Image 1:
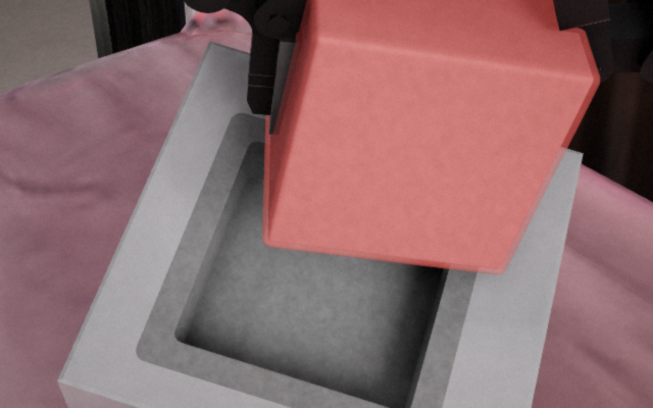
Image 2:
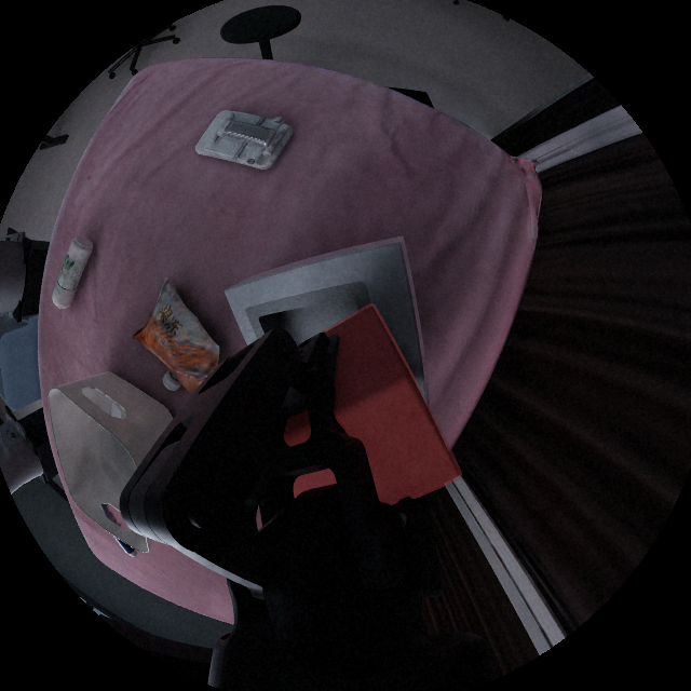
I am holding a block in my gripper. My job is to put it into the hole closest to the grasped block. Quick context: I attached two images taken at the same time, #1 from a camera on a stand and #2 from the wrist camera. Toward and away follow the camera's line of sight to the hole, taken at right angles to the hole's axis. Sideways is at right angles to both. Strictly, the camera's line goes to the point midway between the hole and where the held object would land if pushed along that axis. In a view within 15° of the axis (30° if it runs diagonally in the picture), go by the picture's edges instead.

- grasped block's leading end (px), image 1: [378, 177]
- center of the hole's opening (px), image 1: [326, 268]
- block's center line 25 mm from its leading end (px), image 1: [399, 114]
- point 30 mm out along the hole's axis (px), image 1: [336, 224]
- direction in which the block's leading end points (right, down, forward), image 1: [-0.20, 0.70, 0.68]
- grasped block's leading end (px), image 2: [348, 377]
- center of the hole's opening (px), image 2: [318, 355]
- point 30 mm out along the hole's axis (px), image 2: [301, 382]
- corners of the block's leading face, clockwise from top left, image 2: [267, 362], [372, 300], [421, 389], [331, 433]
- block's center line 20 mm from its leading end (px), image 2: [351, 398]
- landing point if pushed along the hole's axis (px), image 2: [355, 361]
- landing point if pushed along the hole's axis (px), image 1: [370, 206]
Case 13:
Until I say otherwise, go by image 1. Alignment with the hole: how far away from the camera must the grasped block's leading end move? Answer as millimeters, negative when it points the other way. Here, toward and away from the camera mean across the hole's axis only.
-25
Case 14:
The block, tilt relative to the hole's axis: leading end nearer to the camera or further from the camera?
nearer
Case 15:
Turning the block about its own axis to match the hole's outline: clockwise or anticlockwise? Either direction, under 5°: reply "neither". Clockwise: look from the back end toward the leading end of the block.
clockwise
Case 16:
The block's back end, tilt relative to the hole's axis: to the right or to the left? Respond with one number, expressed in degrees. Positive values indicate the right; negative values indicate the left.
2
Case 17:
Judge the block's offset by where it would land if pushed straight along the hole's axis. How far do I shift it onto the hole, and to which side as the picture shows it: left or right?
9 mm to the left
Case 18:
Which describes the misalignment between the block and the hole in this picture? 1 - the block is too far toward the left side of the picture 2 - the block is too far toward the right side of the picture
2
